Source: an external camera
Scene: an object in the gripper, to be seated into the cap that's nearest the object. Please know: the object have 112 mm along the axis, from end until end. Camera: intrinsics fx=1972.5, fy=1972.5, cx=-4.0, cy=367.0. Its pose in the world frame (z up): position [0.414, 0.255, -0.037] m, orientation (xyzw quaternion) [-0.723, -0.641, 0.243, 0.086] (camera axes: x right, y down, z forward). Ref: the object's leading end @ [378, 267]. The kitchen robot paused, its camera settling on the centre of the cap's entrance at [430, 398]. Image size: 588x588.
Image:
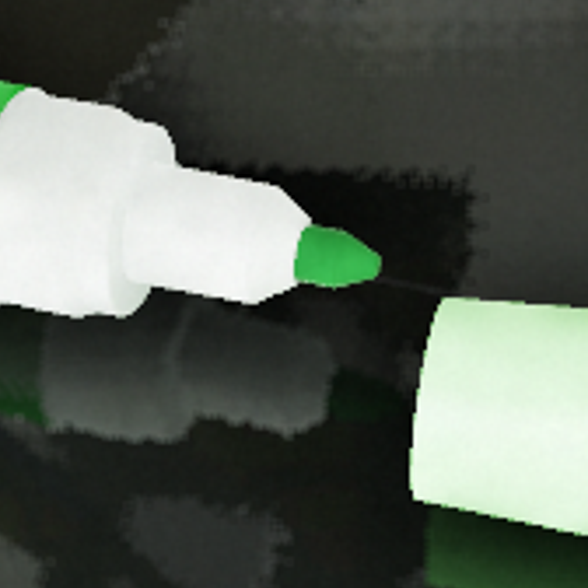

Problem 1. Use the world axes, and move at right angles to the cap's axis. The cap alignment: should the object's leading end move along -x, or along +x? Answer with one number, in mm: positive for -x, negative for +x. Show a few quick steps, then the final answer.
Move toward the bottom of the picture ≈ 9.3 mm, along [0.85, -0.30, -0.44]
Move to the far side ≈ -1.1 mm, along [-0.41, 0.14, -0.90]
x: 9.3 × 0.85 + -1.1 × -0.41 = 8.4 mm
Final answer: -8.4
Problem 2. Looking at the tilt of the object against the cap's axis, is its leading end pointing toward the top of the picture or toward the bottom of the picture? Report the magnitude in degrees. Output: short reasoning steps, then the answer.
Leading end at [378, 267]
20 mm back along its center line: [132, 219]
If it were straight, that would be at [126, 236]
The difference has a component of 17.3 px toward the top of the picture
At about 12.63 px/mm, that's 17.3 / 12.63 = 1.4 mm
Its rear end leans asin(1.4 / 20) = 4° that way, so its leading end points toward the bottom of the picture
Final answer: down, 4 degrees
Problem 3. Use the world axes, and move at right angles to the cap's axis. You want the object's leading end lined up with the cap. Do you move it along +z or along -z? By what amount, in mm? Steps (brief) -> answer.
Move toward the bottom of the picture ≈ 9.3 mm, along [0.85, -0.30, -0.44]
Move to the far side ≈ -1.1 mm, along [-0.41, 0.14, -0.90]
z: 9.3 × -0.44 + -1.1 × -0.9 = -3.1 mm
Final answer: -z, 3.1 mm
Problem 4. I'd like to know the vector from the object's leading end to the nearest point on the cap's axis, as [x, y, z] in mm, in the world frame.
[8.3, -2.9, -3.1]
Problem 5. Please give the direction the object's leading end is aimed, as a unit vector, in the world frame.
[0.41, 0.91, 0.01]
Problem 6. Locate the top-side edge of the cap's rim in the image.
[444, 306]
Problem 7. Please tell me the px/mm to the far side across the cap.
1.7
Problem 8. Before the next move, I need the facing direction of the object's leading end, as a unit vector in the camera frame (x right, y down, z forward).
[0.91, 0.21, -0.36]
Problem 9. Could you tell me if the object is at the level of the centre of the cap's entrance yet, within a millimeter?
no
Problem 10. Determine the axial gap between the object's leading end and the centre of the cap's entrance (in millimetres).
5.4 mm
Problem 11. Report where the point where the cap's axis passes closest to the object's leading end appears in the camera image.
[358, 388]
